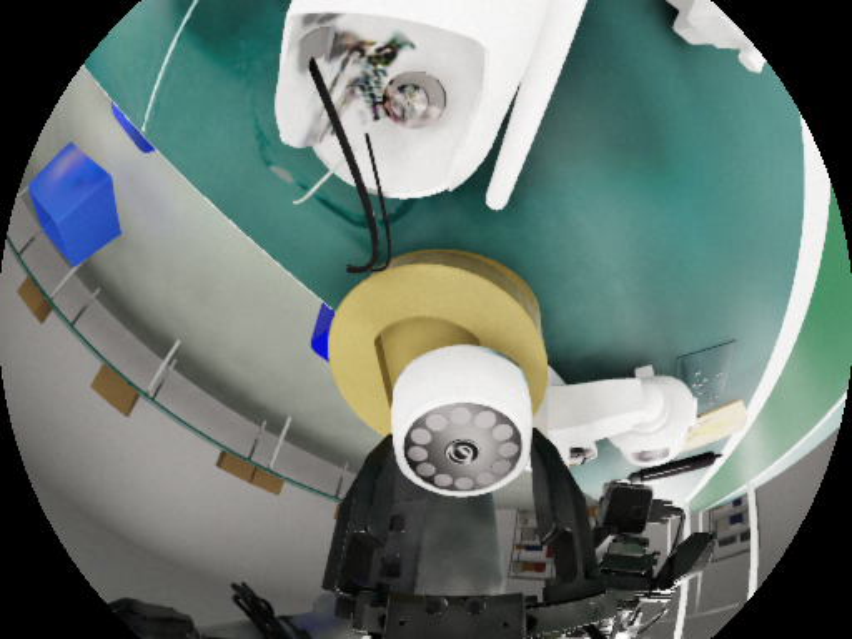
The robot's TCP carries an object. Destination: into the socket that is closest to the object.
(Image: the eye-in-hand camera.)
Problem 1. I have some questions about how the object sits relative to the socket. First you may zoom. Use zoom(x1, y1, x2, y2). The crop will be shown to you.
zoom(350, 150, 710, 510)
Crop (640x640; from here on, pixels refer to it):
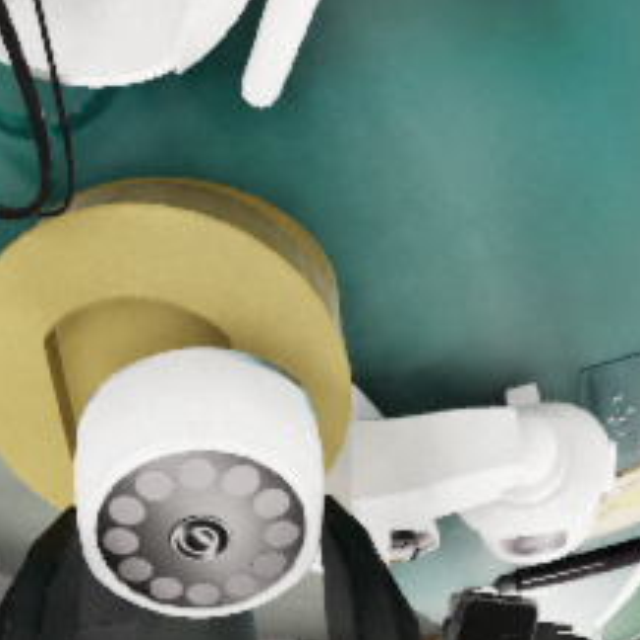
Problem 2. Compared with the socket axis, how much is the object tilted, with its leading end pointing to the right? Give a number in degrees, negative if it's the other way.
-6
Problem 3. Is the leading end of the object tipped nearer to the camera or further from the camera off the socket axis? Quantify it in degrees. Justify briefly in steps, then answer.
Leading end at (200, 476)
20 mm back along its center line: (200, 518)
If it were straight, that would be at (189, 525)
The difference has a component of 9.4 px nearer to the camera
At about 2.52 px/mm, that's 9.4 / 2.52 = 3.7 mm
Its rear end leans asin(3.7 / 20) = 11° that way, so its leading end points further from the camera
Answer: further, 11°
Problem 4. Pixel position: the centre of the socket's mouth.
(142, 409)
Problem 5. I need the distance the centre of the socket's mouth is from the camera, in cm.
18.0 cm
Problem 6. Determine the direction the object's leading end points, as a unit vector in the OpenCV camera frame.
[0.11, -0.25, 0.96]
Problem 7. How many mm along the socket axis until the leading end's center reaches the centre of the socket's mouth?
27.1 mm
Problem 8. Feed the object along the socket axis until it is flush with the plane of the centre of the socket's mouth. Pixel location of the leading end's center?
(212, 423)
